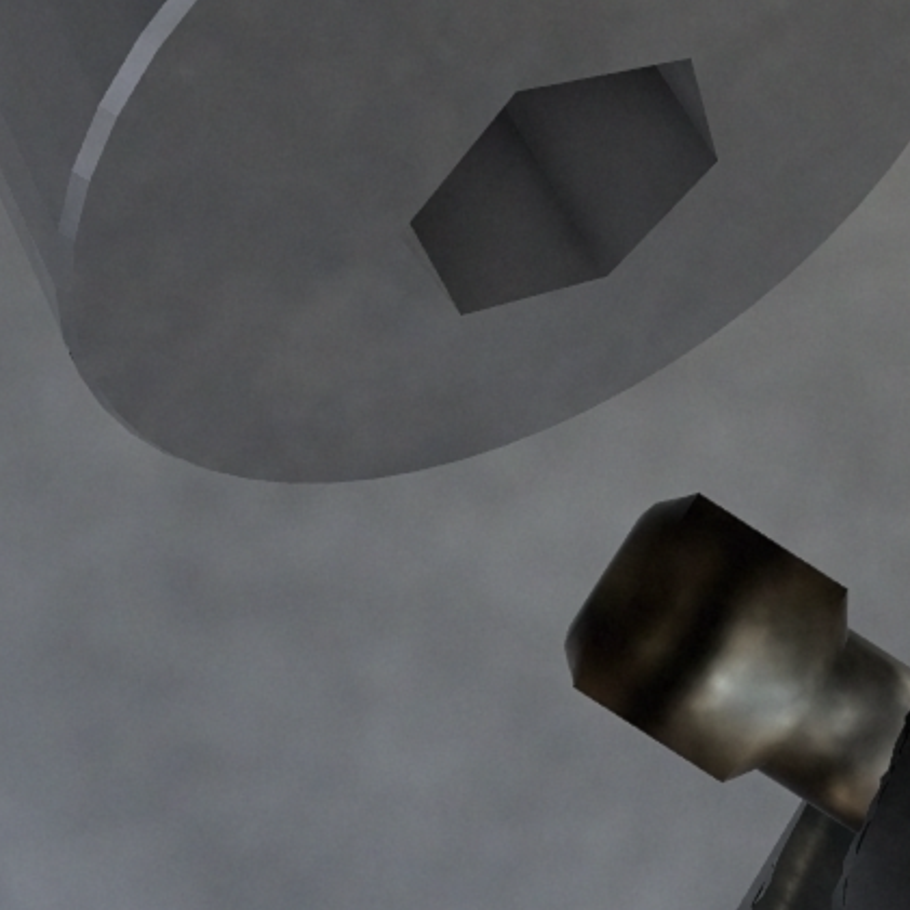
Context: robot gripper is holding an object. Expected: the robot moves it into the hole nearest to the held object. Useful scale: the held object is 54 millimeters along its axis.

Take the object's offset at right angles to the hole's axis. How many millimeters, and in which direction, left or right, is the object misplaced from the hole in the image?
10.1 mm, left
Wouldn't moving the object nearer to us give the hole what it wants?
Yes
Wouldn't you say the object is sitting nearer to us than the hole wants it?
No
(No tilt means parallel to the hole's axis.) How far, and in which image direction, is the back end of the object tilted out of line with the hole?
27° to the right
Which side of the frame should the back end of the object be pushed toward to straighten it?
Left
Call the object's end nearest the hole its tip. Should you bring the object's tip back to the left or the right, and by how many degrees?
The right, 27°
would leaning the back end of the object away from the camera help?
no
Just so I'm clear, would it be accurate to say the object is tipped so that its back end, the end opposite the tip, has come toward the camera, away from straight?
No
